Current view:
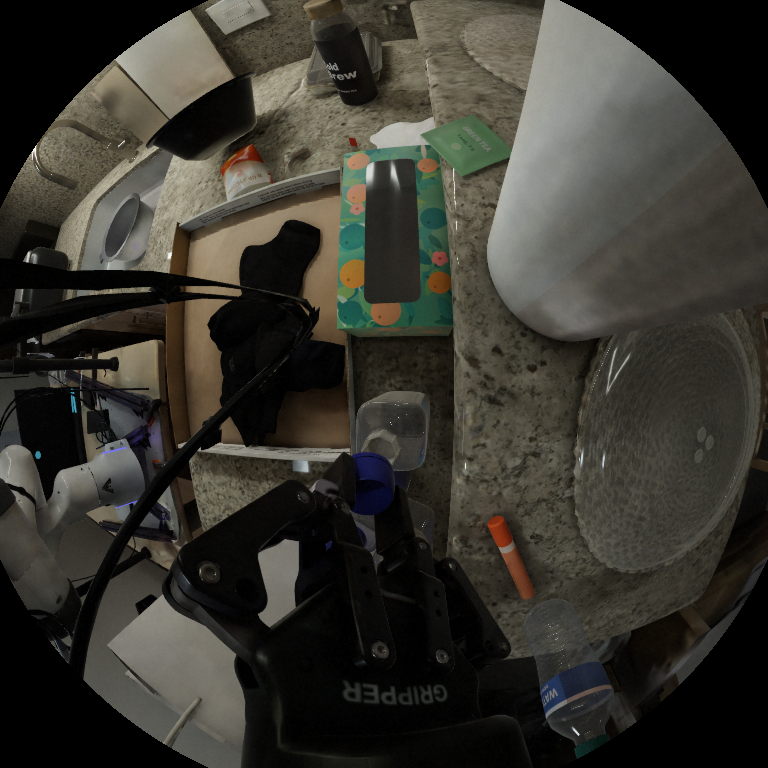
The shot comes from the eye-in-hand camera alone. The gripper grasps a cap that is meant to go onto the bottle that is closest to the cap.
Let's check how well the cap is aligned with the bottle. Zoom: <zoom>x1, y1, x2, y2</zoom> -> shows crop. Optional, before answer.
<zoom>320, 400, 440, 520</zoom>
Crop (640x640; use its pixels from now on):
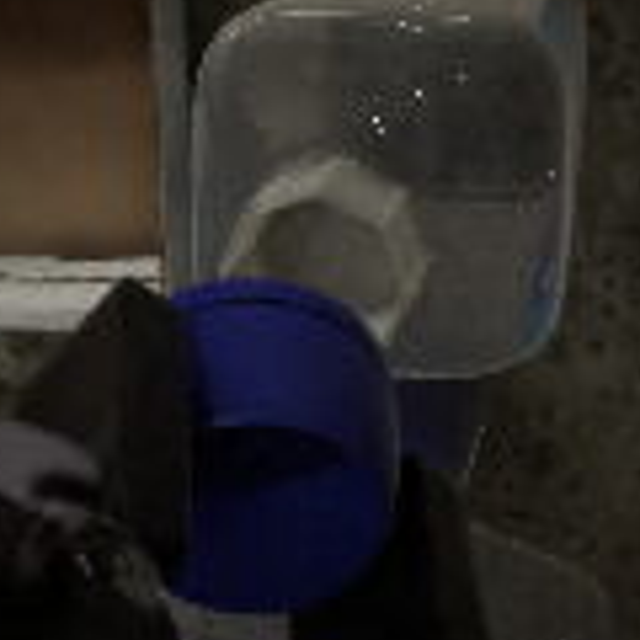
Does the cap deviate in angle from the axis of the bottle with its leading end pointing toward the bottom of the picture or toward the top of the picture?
Up
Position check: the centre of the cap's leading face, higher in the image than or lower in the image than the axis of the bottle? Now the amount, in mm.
Lower, 2.1 mm
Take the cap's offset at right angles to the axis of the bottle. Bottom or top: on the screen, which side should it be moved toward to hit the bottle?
top
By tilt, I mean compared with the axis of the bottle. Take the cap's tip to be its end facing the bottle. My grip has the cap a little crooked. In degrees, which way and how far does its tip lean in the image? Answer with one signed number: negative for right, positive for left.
15°
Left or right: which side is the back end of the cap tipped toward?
Right
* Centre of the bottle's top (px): [314, 282]
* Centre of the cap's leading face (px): [246, 395]
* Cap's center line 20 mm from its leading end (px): [254, 515]
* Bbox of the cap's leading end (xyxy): [99, 273, 391, 504]
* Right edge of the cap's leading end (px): [392, 382]
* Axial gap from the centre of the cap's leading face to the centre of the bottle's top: 36.5 mm
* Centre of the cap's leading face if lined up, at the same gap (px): [247, 377]
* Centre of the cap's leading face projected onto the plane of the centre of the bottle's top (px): [312, 298]
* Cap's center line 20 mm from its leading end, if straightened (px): [197, 466]
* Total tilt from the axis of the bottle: 22 degrees
